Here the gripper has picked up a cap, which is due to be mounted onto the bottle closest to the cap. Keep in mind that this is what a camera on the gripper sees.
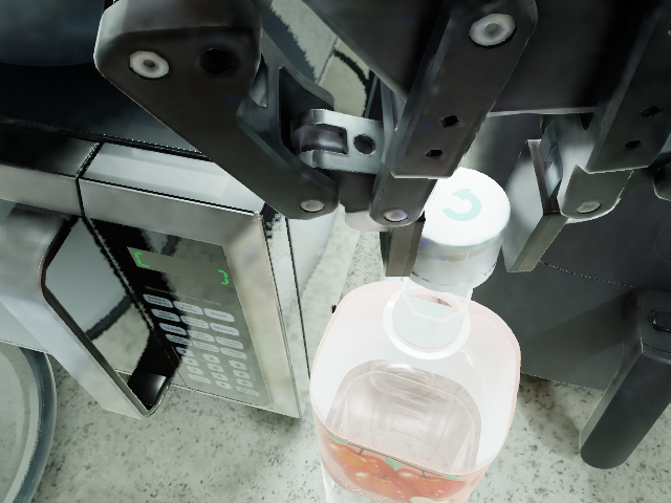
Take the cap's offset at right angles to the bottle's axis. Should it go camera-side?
No.
